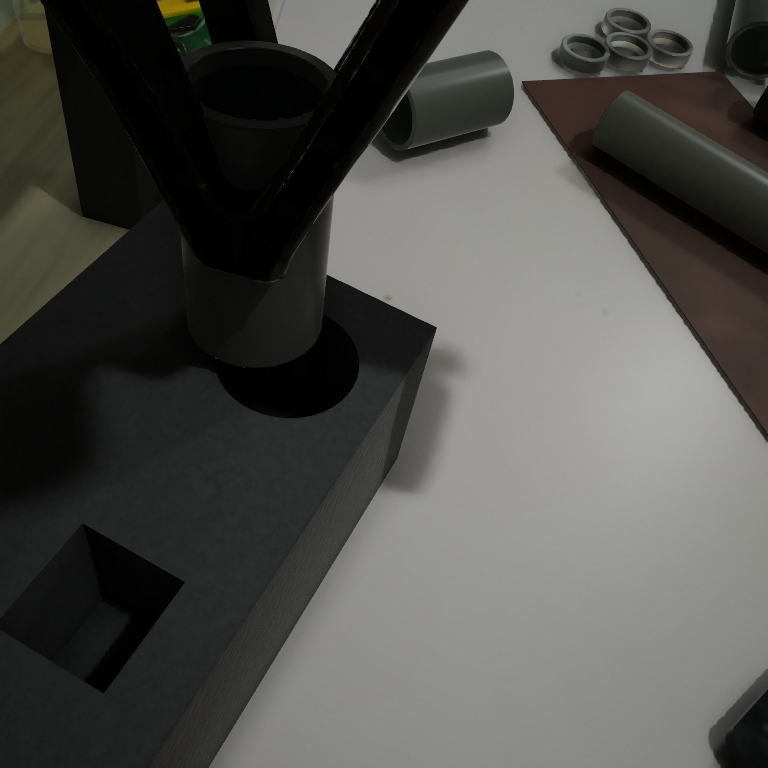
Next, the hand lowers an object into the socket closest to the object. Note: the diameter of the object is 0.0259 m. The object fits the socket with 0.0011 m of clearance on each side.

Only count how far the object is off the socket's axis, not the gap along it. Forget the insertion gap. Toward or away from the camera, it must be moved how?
Toward the camera

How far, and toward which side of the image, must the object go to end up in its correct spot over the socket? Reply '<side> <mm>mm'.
right 6.7mm

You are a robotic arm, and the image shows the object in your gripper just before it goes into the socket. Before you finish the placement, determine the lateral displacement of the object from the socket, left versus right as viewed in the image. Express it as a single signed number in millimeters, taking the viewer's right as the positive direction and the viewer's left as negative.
-6.7 mm

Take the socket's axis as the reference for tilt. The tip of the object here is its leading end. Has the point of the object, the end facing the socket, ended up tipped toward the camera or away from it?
Toward the camera
